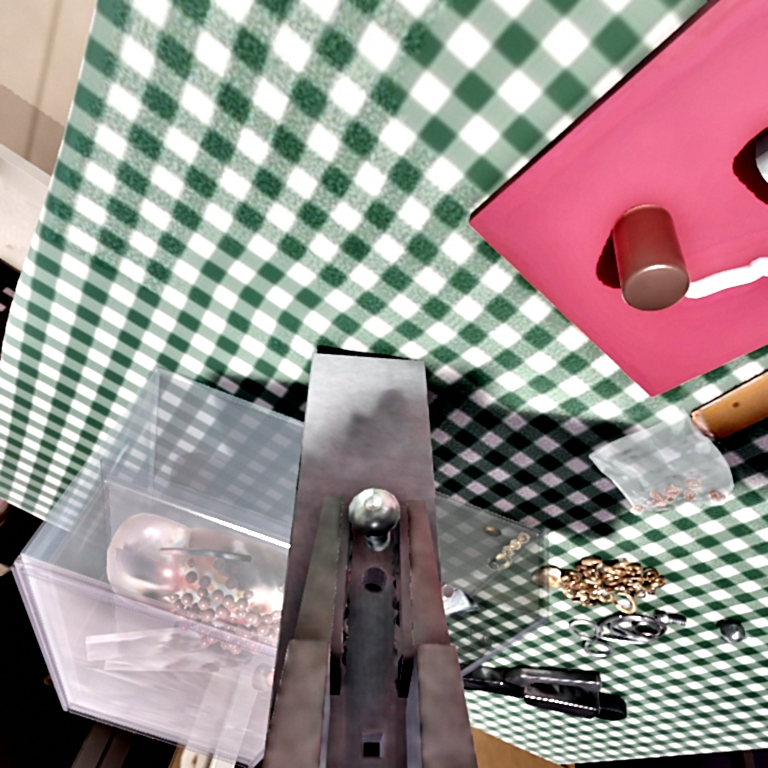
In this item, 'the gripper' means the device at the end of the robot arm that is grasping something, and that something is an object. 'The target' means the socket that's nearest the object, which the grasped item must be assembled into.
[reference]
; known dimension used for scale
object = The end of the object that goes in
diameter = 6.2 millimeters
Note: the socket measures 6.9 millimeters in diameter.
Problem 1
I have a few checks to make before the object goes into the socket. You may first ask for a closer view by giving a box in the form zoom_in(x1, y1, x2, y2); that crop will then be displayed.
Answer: zoom_in(330, 480, 470, 620)
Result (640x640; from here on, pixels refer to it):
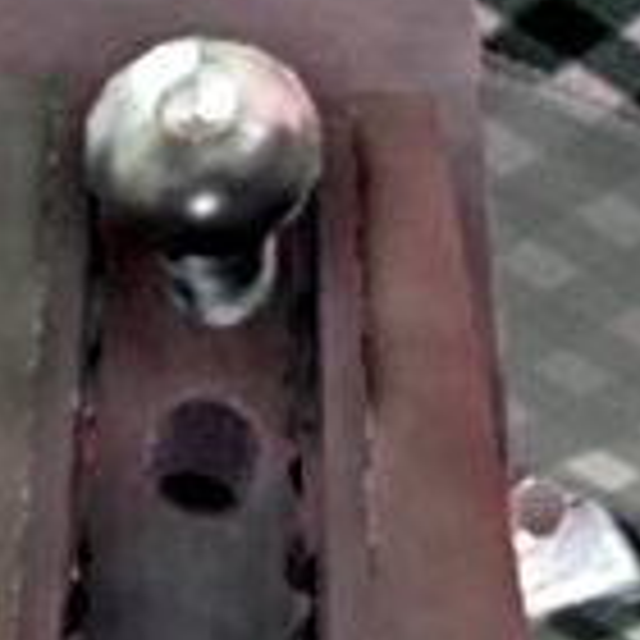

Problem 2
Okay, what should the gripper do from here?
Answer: Swing the object's tail end 10° to the right, pivoting on its leading end. Shift the object 1.0 mm to the right and 3.1 mm toward the viewer. Then guide it straight in.

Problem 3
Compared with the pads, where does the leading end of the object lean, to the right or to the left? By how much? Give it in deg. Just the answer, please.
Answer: 7° right
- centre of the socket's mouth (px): x=203, y=455
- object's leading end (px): x=220, y=275
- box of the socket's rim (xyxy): [144, 398, 261, 513]
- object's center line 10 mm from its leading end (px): x=206, y=171
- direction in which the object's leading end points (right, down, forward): [0.07, 0.72, 0.69]
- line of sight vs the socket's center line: 26°
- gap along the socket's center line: 14.8 mm
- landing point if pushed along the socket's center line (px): x=196, y=402
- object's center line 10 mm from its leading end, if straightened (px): x=239, y=178
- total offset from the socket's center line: 3.3 mm
